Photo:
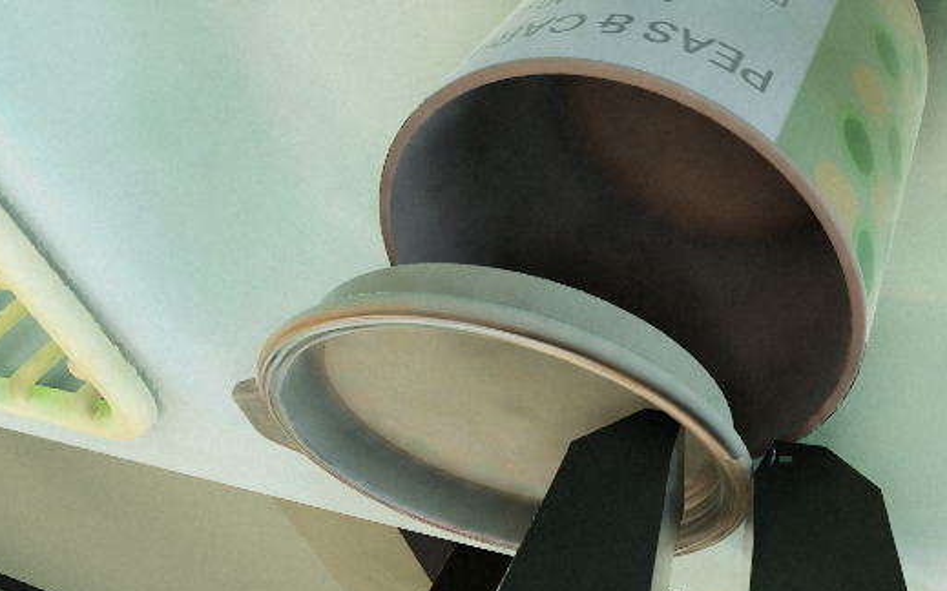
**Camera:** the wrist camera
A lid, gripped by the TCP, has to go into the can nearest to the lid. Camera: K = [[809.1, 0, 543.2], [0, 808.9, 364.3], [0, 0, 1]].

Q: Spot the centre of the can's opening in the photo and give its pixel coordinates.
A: (599, 301)
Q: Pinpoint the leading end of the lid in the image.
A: (515, 404)
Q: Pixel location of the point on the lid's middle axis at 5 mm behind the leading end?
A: (505, 436)
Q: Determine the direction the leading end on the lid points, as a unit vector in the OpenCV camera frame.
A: [0.23, -0.82, 0.52]
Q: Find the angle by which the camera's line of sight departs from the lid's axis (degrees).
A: 62
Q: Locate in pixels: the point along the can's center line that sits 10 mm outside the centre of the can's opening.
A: (568, 357)
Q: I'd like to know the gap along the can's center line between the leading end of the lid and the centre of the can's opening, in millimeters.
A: 7.7
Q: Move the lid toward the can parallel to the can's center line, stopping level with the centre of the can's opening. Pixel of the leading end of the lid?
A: (538, 365)
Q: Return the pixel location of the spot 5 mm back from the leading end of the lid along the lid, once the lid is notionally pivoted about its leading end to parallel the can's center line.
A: (499, 431)
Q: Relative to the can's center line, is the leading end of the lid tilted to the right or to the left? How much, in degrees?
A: 12° left
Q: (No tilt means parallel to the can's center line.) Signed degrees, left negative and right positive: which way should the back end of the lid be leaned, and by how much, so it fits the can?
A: -12°
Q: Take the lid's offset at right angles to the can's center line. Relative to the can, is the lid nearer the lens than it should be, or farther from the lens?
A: Farther
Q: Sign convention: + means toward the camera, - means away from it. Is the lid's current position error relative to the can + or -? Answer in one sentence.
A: The error is -.
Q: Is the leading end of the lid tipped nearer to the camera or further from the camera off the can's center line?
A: Nearer
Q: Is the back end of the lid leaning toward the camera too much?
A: No
